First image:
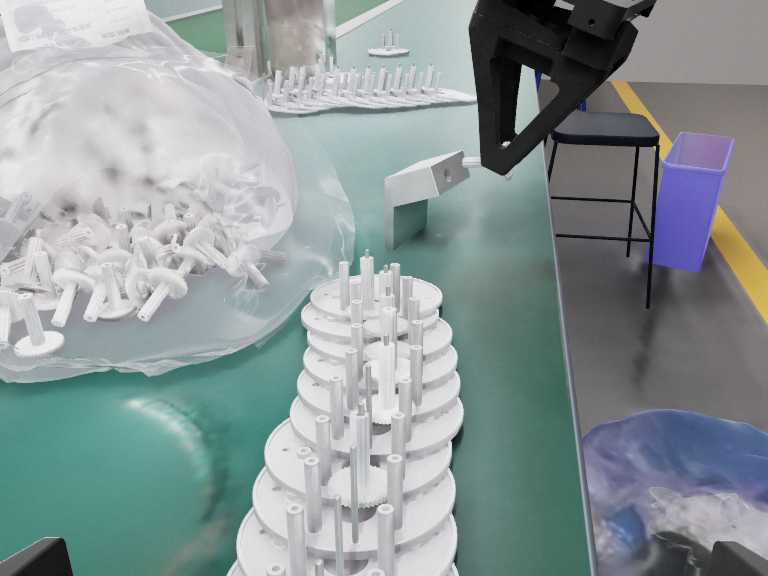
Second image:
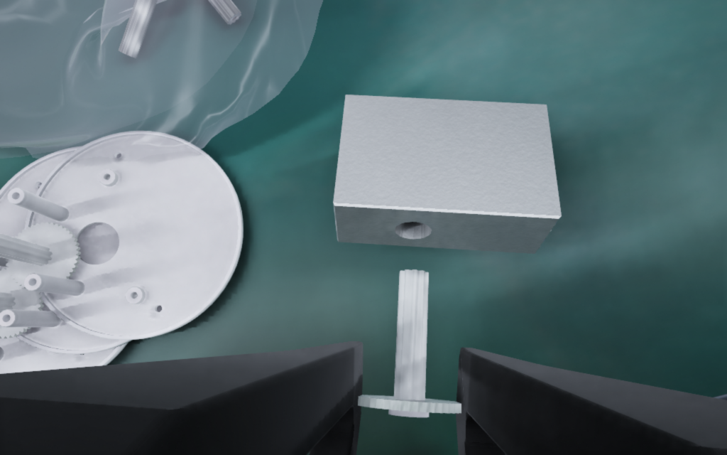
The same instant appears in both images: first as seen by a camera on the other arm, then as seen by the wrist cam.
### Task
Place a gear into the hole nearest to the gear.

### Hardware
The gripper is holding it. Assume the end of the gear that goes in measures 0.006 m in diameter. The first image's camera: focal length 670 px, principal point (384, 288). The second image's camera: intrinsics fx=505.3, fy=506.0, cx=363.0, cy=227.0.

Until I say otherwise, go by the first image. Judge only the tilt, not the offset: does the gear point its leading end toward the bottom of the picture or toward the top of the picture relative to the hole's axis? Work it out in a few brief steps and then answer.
Leading end at (464, 162)
10 mm back along its center line: (480, 162)
If it were straight, that would be at (480, 158)
The difference has a component of 3.7 px toward the bottom of the picture
At about 1.82 px/mm, that's 3.7 / 1.82 = 2.0 mm
Its back end leans asin(2.0 / 10) = 12° that way, so its leading end points toward the top of the picture
So: Up
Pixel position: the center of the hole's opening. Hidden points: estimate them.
(447, 175)
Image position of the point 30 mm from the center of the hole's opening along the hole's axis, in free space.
(495, 163)
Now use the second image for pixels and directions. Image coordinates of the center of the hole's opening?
(413, 230)
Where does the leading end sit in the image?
(414, 272)
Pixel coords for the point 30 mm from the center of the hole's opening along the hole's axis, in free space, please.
(409, 366)
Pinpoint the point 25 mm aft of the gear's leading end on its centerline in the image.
(409, 402)
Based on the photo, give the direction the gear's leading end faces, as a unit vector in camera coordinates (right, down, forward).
[0.06, -0.96, 0.28]
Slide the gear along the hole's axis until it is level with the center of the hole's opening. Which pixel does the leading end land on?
(415, 220)
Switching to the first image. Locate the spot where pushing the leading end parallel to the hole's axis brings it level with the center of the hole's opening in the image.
(445, 167)
